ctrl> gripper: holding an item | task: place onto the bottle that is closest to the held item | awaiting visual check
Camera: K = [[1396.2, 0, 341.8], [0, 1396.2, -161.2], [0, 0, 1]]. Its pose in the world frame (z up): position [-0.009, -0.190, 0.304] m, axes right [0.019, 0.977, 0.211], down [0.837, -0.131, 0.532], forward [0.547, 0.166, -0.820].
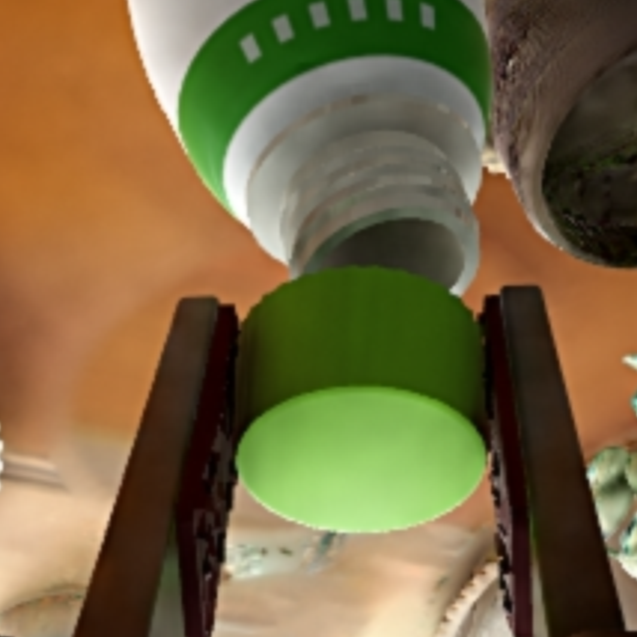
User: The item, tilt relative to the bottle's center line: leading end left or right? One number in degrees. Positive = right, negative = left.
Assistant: 12.0

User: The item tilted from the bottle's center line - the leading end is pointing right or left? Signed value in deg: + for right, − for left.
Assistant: 12.0

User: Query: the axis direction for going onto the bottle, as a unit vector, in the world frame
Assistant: [0.00, 0.00, -1.00]

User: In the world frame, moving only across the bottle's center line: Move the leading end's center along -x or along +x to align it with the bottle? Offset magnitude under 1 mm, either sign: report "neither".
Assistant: -x

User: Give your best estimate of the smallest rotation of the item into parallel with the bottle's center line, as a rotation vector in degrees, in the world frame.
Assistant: [-12, 0, 0]

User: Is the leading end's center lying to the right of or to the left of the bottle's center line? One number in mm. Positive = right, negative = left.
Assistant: -6.6

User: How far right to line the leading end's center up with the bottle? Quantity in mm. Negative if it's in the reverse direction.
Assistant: 6.6

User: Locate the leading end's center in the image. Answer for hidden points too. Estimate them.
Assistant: [359, 347]

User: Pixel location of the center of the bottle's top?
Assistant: [391, 272]

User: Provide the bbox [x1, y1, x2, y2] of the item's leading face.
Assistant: [236, 265, 482, 420]

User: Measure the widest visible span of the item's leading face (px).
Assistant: 246

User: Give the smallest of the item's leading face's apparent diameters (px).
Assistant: 154

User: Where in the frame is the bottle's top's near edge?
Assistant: [374, 211]

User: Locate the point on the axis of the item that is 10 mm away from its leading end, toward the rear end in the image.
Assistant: [360, 417]

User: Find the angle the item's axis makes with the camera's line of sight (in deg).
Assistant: 53.6

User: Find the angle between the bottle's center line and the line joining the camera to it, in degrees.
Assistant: 51.8

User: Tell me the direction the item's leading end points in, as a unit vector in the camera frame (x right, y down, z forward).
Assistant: [0.00, -0.55, 0.83]

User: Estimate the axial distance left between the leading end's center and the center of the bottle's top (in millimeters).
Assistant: 9.2

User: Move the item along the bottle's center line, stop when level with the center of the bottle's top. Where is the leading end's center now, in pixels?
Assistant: [344, 289]
